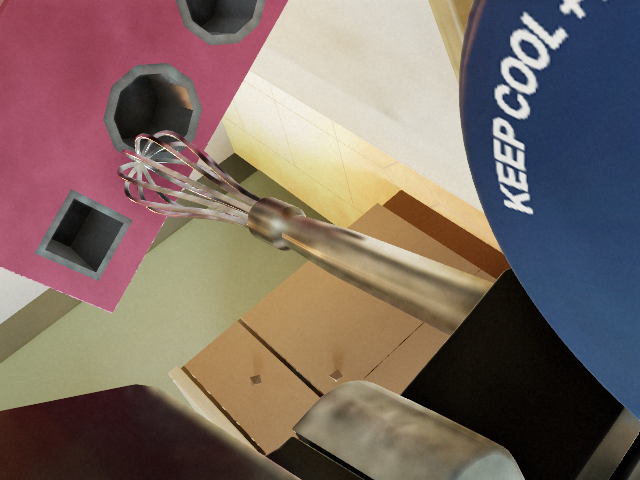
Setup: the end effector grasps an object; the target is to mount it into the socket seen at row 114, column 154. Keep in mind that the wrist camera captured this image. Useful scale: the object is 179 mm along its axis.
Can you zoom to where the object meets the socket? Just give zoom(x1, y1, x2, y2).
zoom(0, 0, 370, 370)
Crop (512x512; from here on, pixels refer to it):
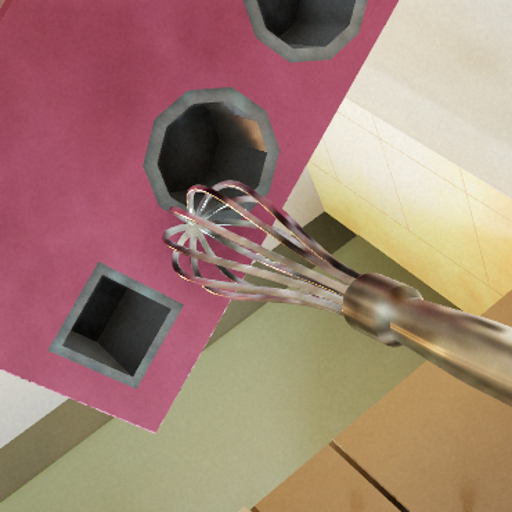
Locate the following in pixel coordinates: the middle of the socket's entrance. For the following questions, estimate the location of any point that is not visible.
(213, 158)
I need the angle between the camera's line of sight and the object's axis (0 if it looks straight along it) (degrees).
26.9
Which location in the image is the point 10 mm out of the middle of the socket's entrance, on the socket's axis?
(233, 164)
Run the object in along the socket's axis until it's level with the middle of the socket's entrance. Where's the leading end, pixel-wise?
(165, 210)
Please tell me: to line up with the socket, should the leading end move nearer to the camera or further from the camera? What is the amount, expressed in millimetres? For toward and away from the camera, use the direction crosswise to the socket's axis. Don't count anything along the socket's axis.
5.1 mm further
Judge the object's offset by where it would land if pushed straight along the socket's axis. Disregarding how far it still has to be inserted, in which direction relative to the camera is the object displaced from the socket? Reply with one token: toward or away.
toward
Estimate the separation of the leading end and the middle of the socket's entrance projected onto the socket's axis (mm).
15.7
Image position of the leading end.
(194, 224)
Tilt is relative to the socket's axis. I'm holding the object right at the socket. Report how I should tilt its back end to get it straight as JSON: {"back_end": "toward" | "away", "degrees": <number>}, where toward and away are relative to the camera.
{"back_end": "toward", "degrees": 5.1}
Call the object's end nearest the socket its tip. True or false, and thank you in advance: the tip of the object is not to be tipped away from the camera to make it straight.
False
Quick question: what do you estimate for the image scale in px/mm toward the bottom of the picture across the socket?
5.2
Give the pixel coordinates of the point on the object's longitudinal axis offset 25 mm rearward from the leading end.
(261, 254)
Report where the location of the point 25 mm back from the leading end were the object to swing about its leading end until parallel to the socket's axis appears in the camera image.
(248, 250)
